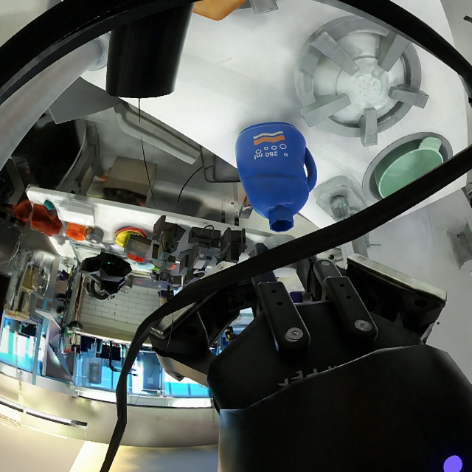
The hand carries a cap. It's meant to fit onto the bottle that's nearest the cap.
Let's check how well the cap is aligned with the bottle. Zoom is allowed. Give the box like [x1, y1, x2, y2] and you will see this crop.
[230, 190, 340, 300]
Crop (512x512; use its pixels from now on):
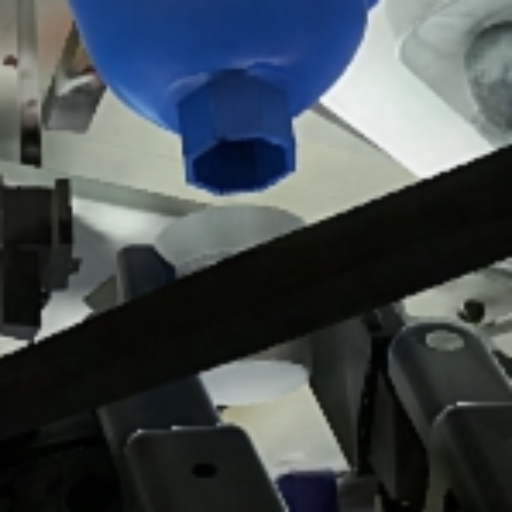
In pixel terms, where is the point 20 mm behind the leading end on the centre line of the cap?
(246, 362)
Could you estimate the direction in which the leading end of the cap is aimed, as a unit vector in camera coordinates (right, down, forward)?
[-0.02, -0.87, 0.49]
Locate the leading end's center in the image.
(232, 242)
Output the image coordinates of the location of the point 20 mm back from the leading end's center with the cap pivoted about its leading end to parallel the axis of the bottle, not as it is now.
(246, 362)
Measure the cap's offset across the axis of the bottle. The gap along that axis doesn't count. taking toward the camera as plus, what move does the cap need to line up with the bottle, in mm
-4 mm
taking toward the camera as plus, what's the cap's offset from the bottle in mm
+4 mm
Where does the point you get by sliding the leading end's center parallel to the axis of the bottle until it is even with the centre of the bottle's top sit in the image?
(220, 154)
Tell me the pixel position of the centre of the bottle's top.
(240, 165)
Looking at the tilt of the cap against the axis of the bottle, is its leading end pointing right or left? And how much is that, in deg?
0°
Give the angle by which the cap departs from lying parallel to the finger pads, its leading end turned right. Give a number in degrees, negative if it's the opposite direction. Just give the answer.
+1
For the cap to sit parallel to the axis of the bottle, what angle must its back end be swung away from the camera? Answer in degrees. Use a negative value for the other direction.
0
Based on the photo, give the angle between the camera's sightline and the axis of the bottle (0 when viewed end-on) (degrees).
59°
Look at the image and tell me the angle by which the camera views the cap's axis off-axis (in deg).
63°
